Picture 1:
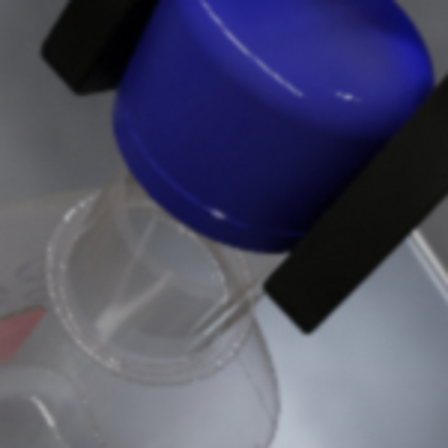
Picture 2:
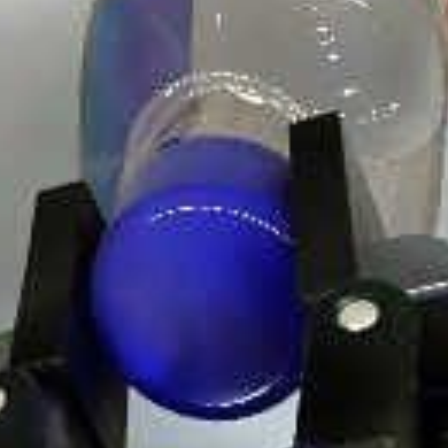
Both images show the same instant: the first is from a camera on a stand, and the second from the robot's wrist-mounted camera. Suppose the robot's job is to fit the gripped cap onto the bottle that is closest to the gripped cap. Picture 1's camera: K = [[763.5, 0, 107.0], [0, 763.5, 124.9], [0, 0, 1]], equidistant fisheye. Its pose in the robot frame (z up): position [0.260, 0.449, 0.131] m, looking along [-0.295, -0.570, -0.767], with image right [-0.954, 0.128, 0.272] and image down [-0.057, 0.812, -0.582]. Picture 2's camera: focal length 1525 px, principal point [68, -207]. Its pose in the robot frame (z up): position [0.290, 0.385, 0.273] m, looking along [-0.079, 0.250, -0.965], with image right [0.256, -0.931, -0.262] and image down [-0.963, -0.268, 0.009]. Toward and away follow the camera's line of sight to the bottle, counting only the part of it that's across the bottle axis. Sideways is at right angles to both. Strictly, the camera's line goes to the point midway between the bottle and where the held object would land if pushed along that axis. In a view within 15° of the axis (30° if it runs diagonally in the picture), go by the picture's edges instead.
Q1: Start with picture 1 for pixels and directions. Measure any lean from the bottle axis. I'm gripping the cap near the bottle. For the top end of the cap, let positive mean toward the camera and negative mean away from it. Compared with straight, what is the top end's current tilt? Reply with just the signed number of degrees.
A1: -6
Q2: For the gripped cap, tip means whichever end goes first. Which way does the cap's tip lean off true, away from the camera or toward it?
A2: Toward
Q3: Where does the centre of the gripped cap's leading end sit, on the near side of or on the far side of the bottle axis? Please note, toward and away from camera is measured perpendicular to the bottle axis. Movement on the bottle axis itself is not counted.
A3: far side
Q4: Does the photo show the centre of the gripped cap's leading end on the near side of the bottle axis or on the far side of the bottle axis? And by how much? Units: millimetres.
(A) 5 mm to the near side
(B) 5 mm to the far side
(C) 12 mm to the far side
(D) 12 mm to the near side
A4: B
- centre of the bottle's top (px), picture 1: [208, 206]
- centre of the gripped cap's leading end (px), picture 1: [235, 144]
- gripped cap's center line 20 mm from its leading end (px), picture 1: [313, 21]
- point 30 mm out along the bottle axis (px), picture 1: [326, 45]
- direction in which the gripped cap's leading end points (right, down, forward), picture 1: [-0.30, 0.65, 0.69]
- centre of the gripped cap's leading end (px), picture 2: [221, 245]
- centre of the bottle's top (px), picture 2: [202, 209]
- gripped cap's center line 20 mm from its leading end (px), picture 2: [208, 304]
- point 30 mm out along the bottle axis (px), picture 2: [159, 275]
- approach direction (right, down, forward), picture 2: [0.26, -0.01, 0.97]
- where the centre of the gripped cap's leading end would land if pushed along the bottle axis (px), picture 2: [229, 231]
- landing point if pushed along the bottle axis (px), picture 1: [213, 175]
